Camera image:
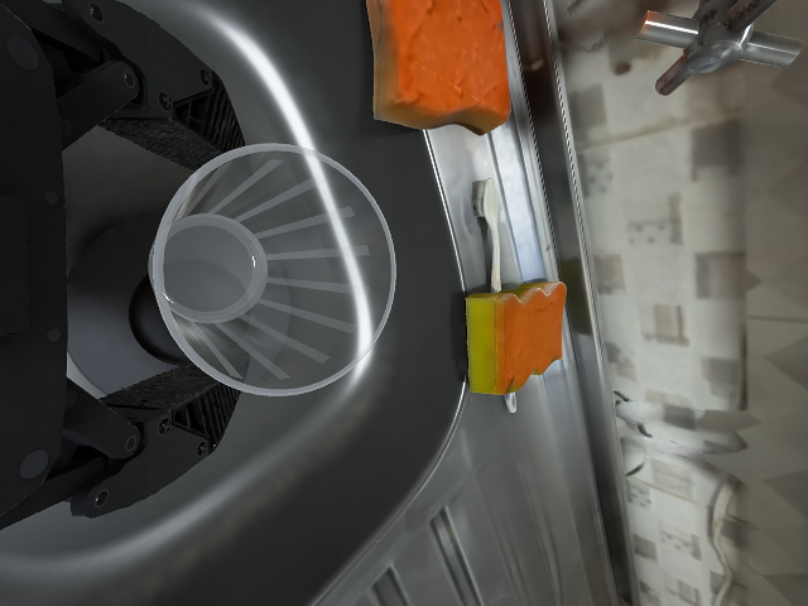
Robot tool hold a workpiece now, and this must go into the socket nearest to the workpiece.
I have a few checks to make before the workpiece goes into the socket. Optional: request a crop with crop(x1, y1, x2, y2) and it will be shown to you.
crop(50, 120, 360, 430)
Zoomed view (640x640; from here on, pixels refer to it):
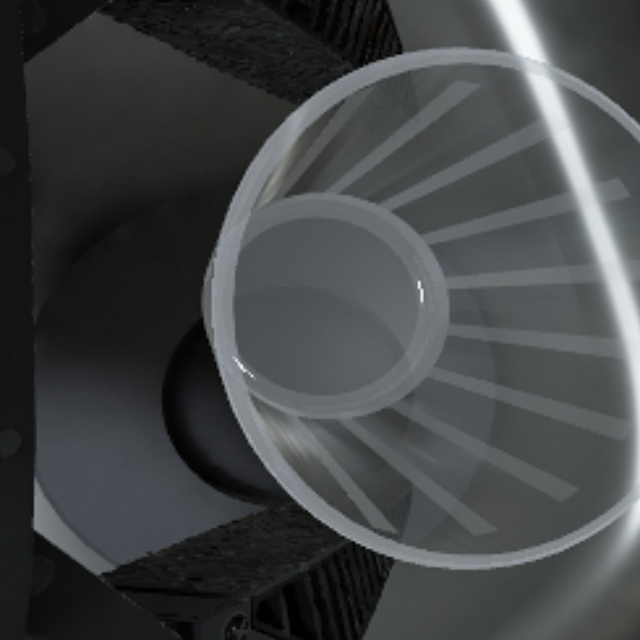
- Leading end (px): (327,307)
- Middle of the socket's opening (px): (299,397)
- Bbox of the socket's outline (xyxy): [161, 285, 413, 506]
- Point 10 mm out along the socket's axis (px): (307,399)
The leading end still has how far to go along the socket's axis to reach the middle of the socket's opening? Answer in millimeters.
Can't tell exactly from nearly end-on: probably 0 to 6 mm. A side view would help.
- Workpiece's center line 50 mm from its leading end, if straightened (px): (377,306)
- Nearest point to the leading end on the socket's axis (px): (299,397)
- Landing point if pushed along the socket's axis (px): (326,307)
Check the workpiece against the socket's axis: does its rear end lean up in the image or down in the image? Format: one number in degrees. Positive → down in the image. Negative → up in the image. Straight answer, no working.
1
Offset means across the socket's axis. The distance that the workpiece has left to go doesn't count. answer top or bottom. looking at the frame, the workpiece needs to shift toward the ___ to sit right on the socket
bottom
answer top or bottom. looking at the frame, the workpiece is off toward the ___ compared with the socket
top
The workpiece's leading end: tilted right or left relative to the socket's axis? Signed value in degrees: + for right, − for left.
0
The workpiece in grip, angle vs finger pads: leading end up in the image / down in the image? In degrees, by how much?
0°
